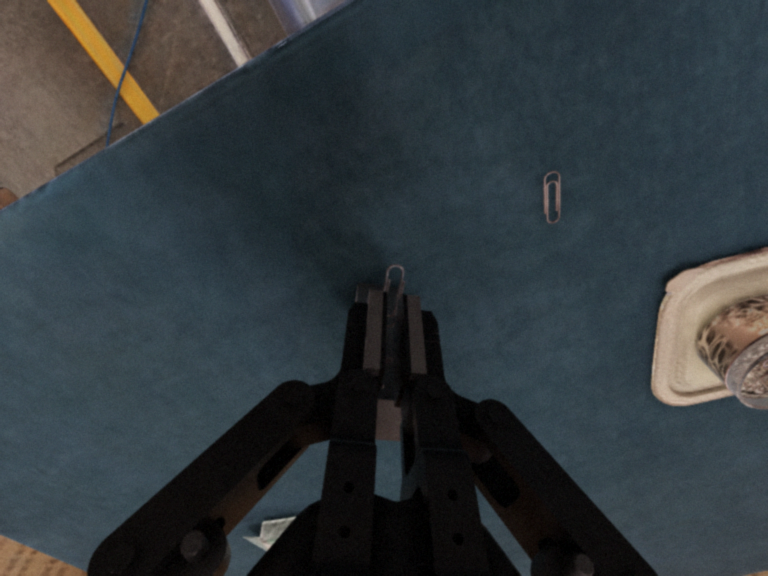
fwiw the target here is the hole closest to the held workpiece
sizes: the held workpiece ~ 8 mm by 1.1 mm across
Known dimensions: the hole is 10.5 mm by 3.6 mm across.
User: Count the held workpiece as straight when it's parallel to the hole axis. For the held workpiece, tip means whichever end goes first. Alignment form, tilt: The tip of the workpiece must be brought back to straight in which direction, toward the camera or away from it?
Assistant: The tip must be brought back 7.9° away from the camera.
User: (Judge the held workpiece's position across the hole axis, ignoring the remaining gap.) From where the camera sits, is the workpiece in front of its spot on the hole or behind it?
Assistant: in front
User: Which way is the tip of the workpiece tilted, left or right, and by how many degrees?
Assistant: Right, 2.4 degrees
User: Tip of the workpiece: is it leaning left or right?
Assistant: Right.
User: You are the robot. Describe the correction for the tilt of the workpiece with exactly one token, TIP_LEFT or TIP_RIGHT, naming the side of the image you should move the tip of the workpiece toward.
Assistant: TIP_LEFT
